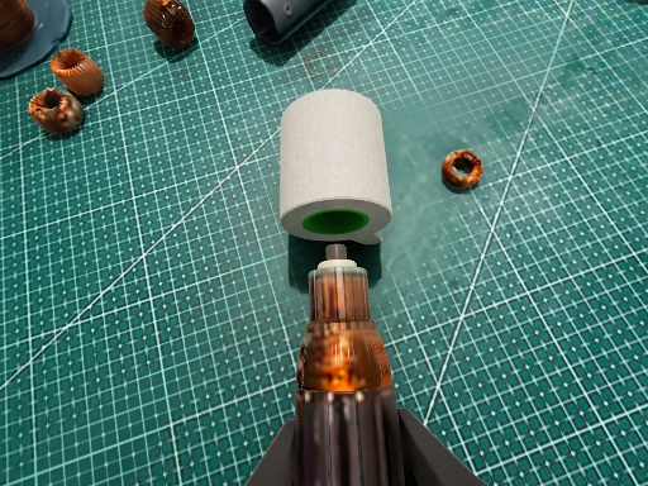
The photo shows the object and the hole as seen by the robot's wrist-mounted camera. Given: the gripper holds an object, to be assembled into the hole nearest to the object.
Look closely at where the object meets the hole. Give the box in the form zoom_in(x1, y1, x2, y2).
zoom_in(190, 116, 560, 486)
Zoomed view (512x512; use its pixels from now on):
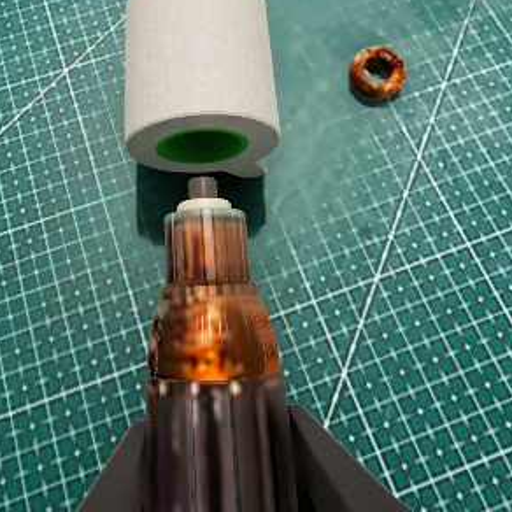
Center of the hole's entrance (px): [202, 147]
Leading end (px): [202, 180]
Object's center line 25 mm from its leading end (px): [208, 285]
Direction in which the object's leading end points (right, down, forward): [-0.05, -0.96, 0.29]
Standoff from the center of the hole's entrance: 9.6 mm
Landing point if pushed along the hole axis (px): [200, 143]
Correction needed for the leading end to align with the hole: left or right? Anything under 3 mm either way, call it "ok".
ok
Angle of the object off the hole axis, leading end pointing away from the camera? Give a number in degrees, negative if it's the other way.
-2
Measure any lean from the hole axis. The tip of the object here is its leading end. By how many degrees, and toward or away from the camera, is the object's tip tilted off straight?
2 degrees, toward the camera.
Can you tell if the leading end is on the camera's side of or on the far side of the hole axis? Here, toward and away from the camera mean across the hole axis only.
Camera's side
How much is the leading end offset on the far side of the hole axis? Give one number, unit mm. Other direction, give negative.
-3.0
